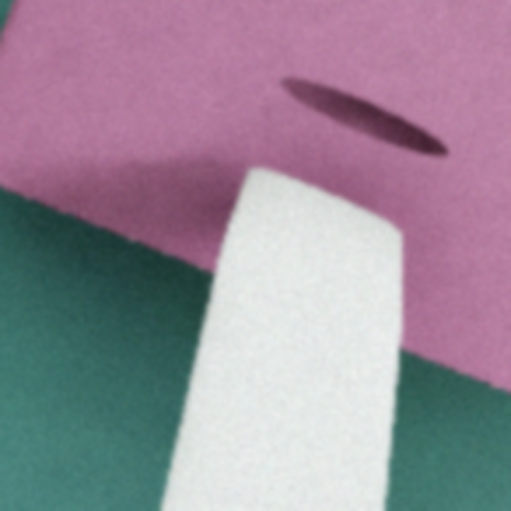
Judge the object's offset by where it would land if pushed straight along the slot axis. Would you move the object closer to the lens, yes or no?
Yes
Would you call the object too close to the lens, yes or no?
No
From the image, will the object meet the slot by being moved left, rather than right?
No
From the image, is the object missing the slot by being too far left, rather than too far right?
Yes
